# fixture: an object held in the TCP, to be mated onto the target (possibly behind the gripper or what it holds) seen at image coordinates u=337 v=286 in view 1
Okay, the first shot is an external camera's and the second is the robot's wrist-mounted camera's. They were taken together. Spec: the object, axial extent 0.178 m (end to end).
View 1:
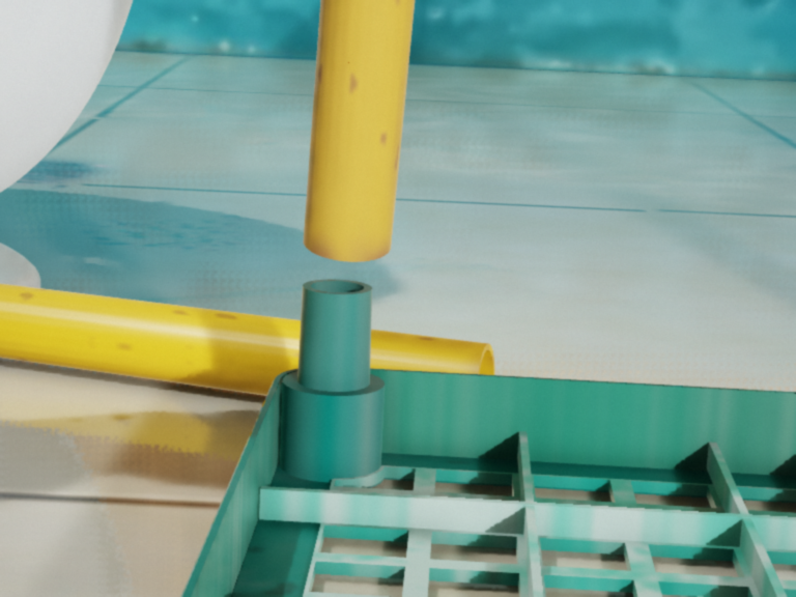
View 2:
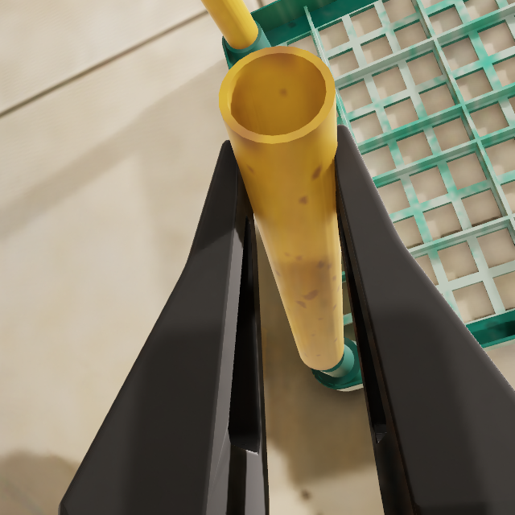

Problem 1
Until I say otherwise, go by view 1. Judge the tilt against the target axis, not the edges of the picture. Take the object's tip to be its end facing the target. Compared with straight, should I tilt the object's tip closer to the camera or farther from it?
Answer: Closer to the camera.
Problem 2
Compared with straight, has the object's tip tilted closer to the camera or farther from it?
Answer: Farther from the camera.
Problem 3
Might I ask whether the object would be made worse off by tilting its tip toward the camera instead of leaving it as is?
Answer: No
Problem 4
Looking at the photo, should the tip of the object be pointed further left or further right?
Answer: It should be pointed further right.
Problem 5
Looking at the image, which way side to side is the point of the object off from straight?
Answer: Left
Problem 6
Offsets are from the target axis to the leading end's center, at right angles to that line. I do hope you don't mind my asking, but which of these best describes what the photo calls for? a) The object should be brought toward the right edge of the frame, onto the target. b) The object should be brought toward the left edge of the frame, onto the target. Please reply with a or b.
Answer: b
